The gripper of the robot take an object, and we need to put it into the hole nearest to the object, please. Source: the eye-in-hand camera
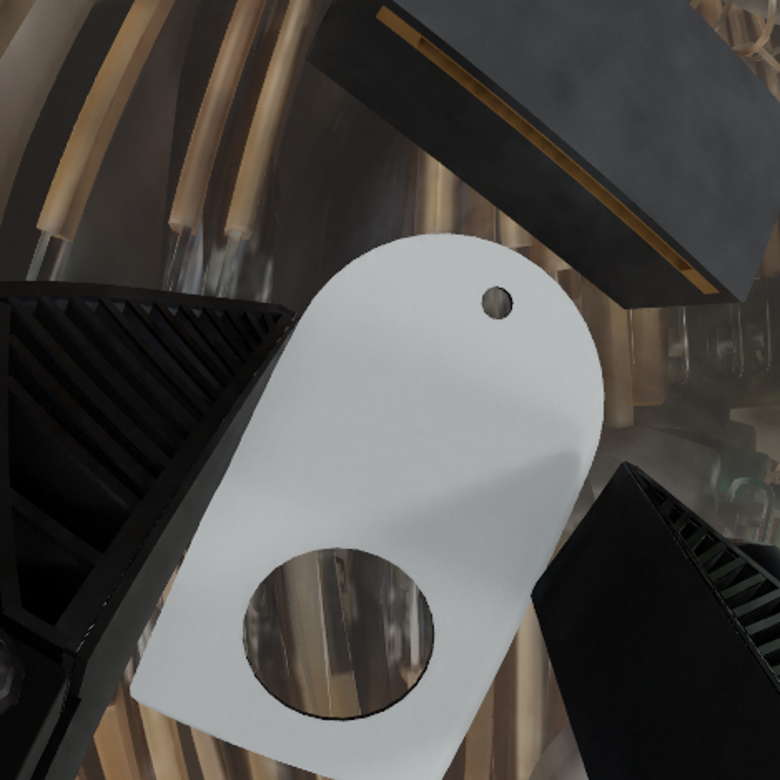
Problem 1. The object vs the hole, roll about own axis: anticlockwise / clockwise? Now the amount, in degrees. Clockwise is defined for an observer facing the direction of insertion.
anticlockwise, 9°

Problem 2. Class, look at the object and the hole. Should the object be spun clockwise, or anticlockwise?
clockwise

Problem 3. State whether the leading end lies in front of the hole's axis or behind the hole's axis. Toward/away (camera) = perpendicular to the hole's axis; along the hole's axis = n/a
behind

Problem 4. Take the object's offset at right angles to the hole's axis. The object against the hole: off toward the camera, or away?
away

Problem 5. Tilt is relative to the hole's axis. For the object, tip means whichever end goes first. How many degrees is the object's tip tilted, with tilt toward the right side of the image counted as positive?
-5°

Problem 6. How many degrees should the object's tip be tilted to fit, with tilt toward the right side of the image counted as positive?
5°
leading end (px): (518, 254)
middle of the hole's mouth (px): (565, 162)
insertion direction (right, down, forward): [0.49, -0.82, 0.31]
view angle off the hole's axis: 61°
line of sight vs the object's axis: 70°
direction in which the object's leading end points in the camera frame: [0.41, -0.86, 0.30]
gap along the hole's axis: 8 mm
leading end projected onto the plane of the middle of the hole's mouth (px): (543, 212)
